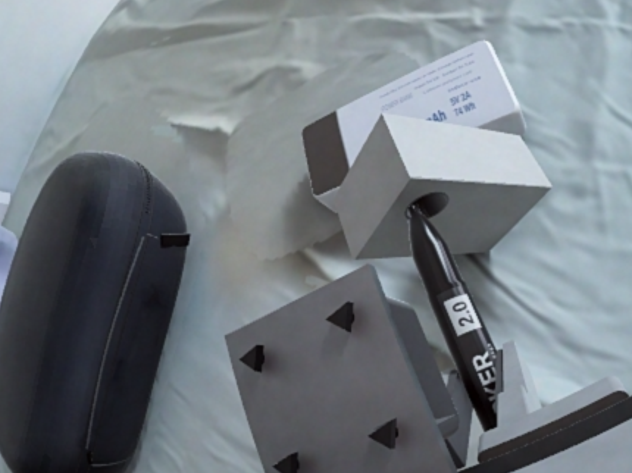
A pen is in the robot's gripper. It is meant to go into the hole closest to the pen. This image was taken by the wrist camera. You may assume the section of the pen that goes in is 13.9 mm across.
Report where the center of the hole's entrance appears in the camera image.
(427, 206)
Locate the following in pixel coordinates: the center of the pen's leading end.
(410, 204)
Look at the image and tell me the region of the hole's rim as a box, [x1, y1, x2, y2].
[407, 193, 446, 219]
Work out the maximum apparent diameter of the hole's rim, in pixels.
42 px
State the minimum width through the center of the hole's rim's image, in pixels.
21 px
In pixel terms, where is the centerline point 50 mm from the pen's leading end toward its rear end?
(460, 322)
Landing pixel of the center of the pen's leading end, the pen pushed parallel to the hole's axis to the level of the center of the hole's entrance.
(407, 198)
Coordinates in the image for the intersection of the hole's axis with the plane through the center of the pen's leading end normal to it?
(429, 212)
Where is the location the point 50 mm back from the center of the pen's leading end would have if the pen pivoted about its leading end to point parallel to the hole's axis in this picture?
(461, 319)
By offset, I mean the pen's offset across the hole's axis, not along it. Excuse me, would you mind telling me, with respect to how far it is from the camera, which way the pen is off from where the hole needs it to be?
Too near the camera
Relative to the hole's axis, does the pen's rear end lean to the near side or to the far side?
far side
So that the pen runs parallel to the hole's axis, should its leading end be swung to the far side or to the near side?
far side
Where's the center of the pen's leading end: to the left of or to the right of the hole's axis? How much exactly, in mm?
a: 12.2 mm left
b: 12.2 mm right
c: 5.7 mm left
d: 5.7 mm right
c
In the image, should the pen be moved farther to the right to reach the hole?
Yes
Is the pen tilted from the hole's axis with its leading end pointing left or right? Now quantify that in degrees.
right, 1°
